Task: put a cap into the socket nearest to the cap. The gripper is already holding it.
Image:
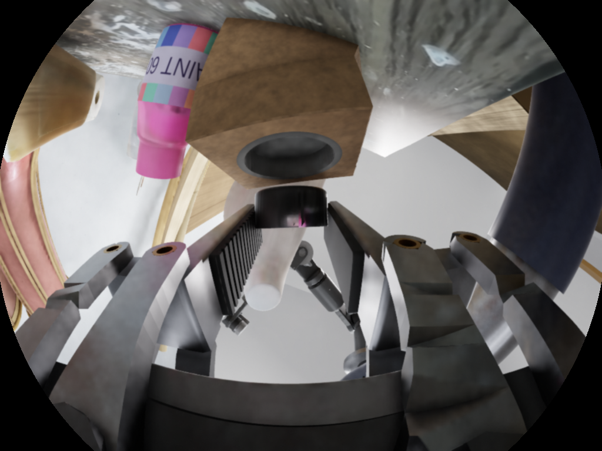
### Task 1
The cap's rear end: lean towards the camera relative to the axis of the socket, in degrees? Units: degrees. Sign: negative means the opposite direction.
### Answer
-8

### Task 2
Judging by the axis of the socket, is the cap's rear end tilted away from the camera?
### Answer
Yes

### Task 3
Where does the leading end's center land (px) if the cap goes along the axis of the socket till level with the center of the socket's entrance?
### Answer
(289, 176)

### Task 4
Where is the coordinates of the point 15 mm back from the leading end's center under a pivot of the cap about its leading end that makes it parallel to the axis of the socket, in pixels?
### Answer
(293, 222)

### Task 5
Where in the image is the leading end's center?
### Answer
(290, 191)

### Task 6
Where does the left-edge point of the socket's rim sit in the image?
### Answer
(245, 165)

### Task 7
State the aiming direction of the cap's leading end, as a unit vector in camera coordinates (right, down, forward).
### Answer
[-0.04, -1.00, 0.00]

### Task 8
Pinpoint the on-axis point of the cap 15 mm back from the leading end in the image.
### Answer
(291, 222)

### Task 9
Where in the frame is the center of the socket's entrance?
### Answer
(289, 160)

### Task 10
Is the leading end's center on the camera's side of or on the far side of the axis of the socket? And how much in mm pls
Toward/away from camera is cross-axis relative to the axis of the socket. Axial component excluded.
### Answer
Far side, 18.7 mm

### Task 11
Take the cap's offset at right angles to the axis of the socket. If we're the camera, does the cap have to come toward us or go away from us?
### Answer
toward us

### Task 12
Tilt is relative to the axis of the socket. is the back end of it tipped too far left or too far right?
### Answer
left

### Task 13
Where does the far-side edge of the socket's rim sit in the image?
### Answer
(290, 176)

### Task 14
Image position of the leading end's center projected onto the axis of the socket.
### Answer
(291, 178)
